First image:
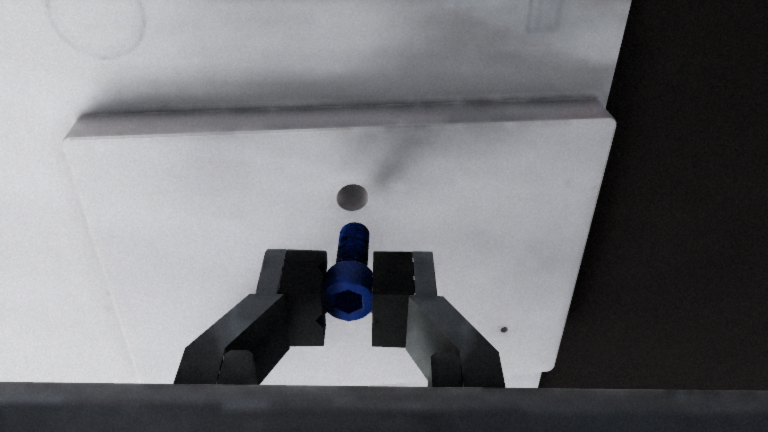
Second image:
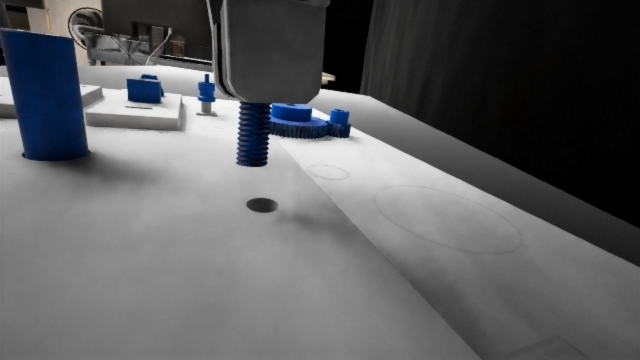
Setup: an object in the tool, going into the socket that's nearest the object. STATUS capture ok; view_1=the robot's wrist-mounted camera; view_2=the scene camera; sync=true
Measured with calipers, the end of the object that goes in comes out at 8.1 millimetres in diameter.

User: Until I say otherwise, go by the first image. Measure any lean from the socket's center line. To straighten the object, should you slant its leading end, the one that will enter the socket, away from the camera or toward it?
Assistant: toward
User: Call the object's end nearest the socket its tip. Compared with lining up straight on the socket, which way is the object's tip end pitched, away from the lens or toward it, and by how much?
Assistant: Away from the lens, 2°
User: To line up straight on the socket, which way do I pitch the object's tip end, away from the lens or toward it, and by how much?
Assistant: Toward the lens, 2°
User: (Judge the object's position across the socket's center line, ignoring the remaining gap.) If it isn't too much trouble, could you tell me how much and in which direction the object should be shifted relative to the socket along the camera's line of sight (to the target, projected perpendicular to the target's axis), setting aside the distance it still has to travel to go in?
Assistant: 3.8 mm toward the camera
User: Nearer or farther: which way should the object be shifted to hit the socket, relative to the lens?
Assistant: Nearer
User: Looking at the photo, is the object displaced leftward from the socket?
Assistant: Yes
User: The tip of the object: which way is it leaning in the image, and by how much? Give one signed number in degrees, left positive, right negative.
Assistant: -7°
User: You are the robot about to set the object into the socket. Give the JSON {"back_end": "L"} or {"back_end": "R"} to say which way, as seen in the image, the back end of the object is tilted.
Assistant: {"back_end": "L"}
